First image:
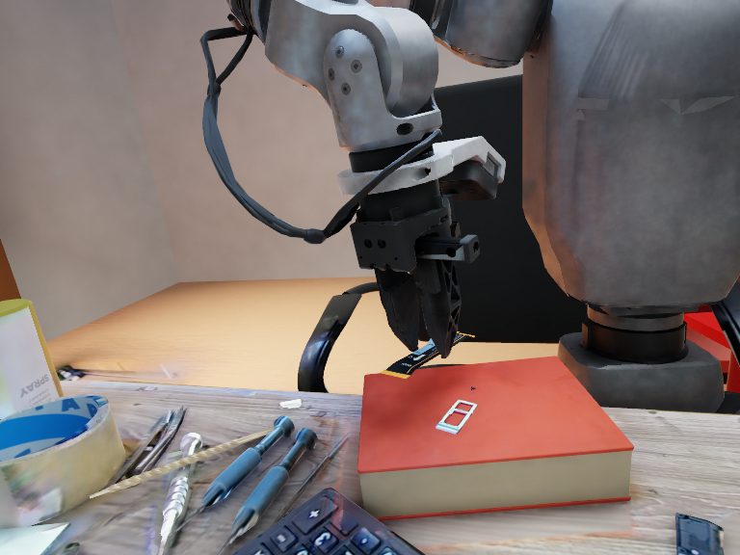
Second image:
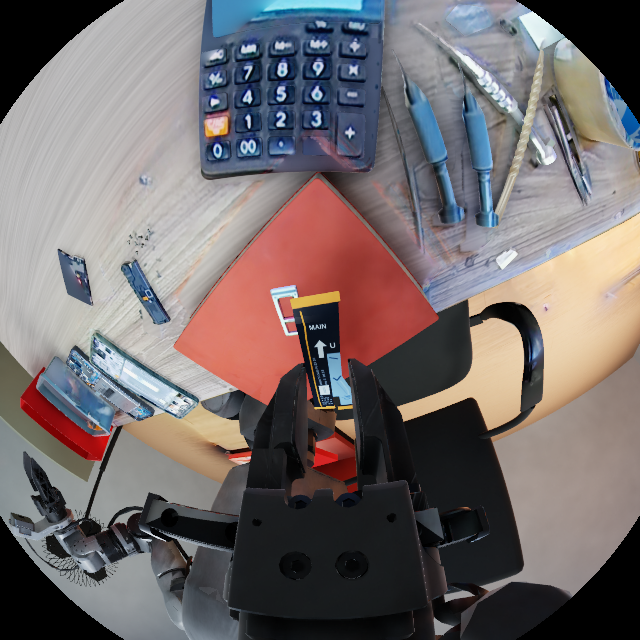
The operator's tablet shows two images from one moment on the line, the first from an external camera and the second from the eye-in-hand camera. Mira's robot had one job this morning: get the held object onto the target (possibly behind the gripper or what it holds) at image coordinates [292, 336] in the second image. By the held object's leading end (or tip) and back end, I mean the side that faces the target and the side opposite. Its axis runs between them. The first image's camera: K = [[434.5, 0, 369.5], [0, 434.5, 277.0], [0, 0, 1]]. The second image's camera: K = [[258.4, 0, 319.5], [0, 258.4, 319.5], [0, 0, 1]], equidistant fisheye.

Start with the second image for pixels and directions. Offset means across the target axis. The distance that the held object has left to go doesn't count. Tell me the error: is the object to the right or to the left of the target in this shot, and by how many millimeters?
To the right, 19.0 millimeters

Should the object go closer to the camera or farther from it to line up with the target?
Farther

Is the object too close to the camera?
Yes.

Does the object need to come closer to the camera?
No.

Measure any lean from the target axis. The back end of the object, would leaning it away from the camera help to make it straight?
No

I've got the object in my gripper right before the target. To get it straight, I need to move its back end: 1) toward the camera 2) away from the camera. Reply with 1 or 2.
1
